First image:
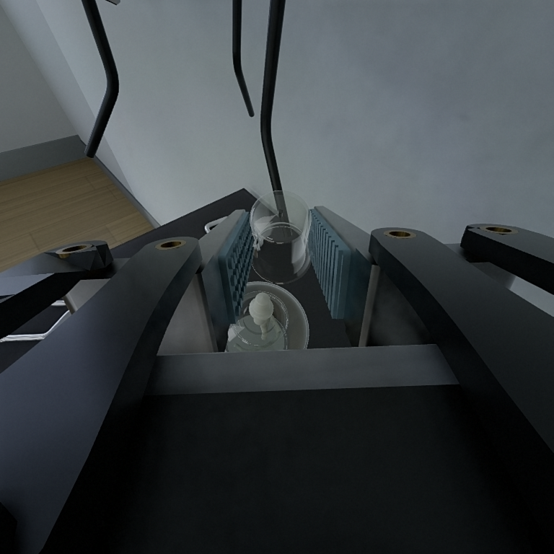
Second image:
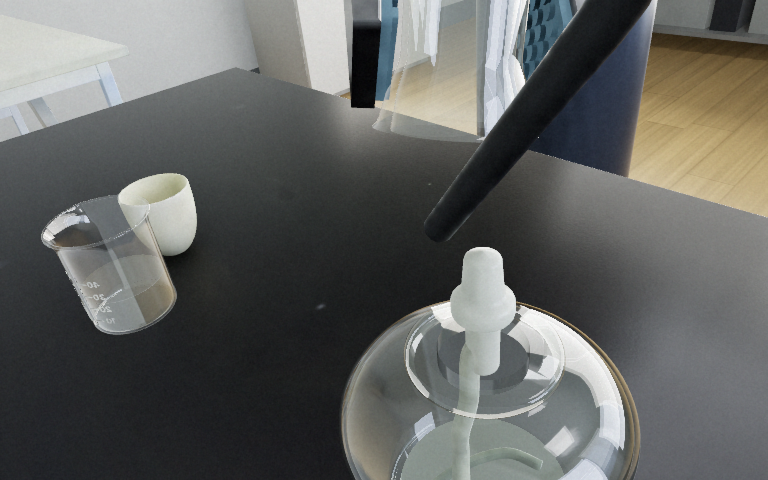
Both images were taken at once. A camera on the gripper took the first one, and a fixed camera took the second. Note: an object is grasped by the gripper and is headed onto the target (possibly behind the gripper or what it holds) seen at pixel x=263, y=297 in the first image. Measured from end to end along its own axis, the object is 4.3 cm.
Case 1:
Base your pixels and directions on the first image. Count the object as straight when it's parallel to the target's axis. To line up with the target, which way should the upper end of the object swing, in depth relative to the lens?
Away from the lens

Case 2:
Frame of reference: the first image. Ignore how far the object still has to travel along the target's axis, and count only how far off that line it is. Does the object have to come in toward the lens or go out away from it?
in

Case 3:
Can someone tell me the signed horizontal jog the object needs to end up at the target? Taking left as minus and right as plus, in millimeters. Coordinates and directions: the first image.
-6 mm

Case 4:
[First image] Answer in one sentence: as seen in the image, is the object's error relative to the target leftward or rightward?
Its error is rightward.

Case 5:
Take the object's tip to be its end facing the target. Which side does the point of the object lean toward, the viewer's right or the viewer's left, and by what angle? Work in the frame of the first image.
The viewer's right, 6°

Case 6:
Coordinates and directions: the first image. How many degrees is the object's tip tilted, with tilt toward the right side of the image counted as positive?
6°
